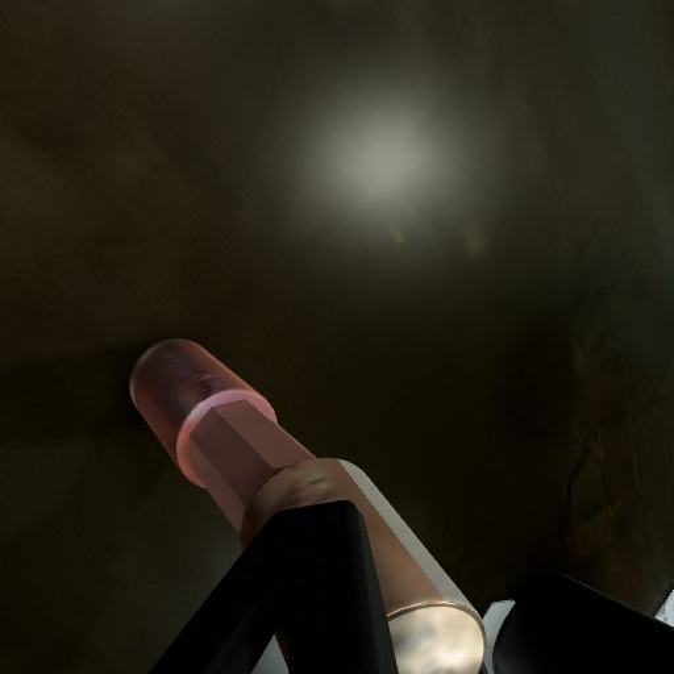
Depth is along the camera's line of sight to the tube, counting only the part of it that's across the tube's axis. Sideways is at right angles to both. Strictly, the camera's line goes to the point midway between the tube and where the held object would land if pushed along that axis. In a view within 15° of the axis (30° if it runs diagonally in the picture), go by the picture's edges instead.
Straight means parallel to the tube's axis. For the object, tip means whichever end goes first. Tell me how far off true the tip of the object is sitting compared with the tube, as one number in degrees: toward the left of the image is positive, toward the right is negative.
-9°
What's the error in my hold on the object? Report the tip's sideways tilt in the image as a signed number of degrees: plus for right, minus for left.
9°
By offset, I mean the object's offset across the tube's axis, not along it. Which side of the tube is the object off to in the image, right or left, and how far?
Right, 0.7 mm
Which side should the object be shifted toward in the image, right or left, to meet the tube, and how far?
Left, 0.7 mm
